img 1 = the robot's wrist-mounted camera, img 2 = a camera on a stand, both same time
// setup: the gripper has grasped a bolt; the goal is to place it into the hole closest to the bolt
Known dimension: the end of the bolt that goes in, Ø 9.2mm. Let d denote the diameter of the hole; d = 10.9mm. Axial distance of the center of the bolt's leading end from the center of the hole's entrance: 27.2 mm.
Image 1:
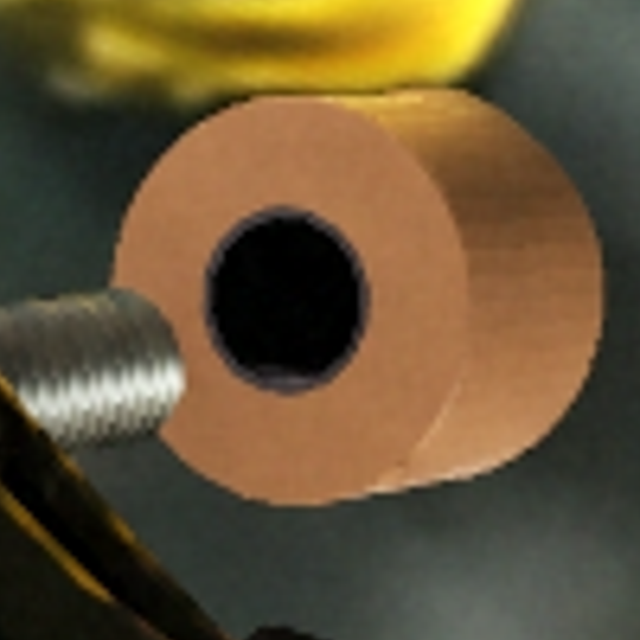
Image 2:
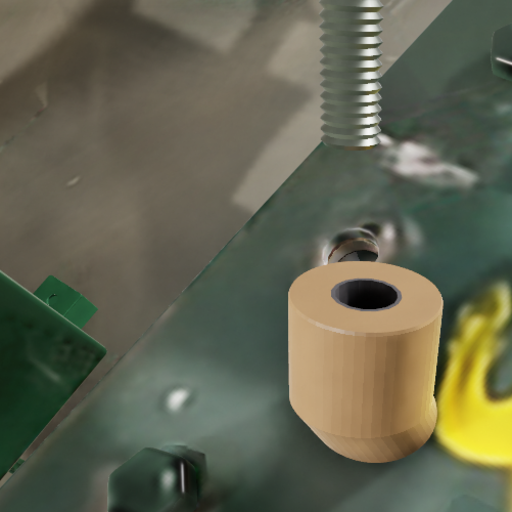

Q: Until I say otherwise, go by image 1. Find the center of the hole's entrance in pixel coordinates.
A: (284, 300)

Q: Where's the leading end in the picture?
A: (125, 364)

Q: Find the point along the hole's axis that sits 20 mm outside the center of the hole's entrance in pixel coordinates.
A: (133, 312)

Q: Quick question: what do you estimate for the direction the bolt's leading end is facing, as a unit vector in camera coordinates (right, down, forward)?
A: [0.62, -0.09, 0.78]

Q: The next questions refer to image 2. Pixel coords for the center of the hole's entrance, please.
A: (366, 294)

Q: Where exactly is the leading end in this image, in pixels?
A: (350, 144)

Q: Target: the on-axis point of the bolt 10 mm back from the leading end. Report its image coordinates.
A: (351, 76)

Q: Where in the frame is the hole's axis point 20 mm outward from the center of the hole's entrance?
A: (371, 184)

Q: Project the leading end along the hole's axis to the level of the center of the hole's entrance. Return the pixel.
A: (345, 300)

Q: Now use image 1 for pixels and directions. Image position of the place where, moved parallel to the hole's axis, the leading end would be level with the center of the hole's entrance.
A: (333, 343)

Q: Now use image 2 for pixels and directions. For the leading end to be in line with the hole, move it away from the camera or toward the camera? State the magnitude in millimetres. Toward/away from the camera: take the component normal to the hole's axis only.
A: Away, 2.8 mm

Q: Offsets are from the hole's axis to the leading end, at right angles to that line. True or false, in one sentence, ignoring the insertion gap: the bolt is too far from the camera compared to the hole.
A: False, it is not too far from the camera.

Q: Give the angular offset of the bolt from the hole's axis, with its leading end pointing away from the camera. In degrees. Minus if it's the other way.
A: -5

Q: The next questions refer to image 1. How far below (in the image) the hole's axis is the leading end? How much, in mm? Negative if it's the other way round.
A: 3.1

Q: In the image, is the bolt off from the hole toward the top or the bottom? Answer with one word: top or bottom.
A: bottom
